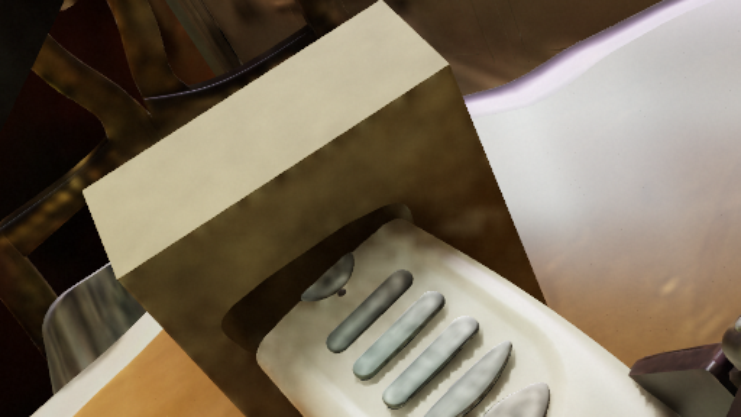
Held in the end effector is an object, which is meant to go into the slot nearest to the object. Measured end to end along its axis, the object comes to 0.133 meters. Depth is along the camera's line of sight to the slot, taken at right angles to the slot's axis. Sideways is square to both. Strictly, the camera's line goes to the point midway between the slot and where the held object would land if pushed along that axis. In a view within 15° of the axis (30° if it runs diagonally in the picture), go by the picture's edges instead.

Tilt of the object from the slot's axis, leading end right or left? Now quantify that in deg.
Left, 13 degrees

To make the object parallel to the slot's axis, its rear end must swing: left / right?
Left

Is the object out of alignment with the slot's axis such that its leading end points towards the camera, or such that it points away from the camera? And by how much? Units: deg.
Away, 2 degrees

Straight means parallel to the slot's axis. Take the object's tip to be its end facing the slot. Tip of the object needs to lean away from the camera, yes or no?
No

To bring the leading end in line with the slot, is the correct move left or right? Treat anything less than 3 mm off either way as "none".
none

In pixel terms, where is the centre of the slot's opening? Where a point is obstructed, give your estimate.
(326, 283)

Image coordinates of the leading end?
(338, 299)

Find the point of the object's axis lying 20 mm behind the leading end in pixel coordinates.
(389, 341)

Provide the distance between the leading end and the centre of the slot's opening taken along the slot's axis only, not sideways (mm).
6.5 mm

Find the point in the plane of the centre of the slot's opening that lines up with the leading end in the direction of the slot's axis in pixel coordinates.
(327, 283)

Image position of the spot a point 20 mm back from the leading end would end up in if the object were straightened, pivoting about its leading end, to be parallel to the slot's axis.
(374, 356)

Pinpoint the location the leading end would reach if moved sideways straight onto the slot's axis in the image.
(336, 299)
